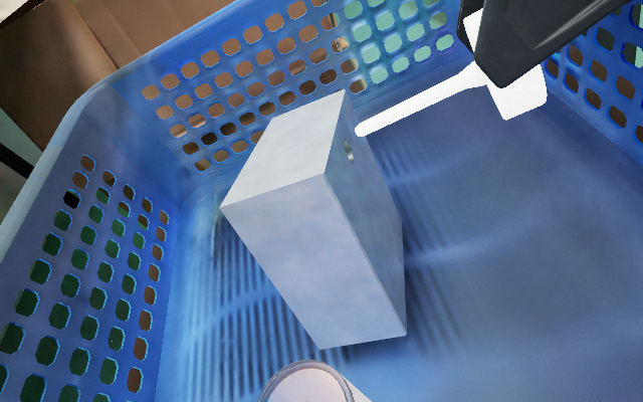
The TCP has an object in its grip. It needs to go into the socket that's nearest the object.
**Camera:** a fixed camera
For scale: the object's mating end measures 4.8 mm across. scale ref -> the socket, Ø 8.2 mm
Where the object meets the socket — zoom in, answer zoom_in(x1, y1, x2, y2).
zoom_in(290, 70, 440, 220)
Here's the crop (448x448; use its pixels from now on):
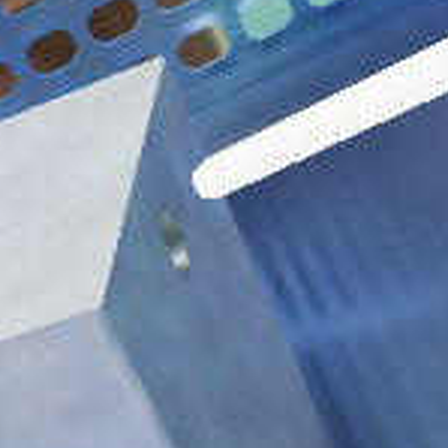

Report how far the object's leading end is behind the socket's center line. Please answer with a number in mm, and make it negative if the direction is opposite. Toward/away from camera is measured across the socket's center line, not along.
-0.2

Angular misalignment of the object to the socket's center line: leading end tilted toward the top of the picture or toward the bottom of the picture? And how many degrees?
down, 6°

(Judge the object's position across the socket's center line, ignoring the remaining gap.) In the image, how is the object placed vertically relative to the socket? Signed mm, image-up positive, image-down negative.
+5.6 mm

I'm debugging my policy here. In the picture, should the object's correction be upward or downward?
Downward
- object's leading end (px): (198, 185)
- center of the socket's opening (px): (175, 243)
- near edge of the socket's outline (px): (167, 247)
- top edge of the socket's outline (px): (164, 211)
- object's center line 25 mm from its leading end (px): (397, 89)
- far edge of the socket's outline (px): (182, 240)
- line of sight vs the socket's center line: 76°
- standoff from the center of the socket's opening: 5.1 mm
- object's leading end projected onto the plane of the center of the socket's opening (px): (159, 199)
